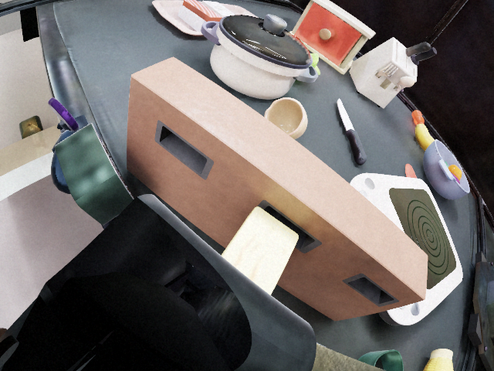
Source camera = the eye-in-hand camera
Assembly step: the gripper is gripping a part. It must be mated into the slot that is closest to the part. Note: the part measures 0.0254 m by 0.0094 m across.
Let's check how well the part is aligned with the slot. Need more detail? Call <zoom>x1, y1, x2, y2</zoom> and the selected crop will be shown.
<zoom>200, 150, 330, 280</zoom>
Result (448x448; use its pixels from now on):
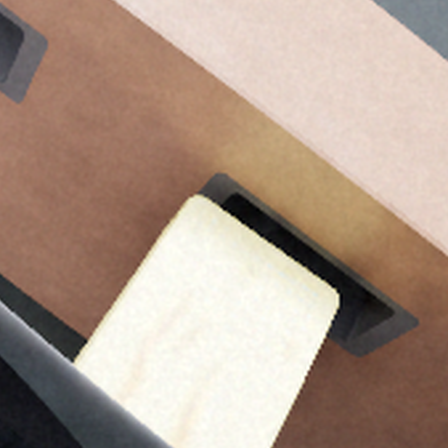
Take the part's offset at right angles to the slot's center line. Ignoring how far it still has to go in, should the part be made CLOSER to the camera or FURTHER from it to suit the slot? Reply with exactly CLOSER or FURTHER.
FURTHER
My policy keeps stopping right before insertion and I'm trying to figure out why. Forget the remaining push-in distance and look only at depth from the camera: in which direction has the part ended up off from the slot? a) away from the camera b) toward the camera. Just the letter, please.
b
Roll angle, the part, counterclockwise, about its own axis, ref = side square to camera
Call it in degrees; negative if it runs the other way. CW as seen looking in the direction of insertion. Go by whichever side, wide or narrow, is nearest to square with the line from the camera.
-10
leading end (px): (257,256)
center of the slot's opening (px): (294,271)
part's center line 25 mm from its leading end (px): (175,397)
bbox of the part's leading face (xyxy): [171, 188, 345, 319]
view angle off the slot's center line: 54°
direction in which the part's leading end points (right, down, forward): [0.47, -0.61, 0.64]
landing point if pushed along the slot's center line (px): (265,241)
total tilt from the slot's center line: 0°
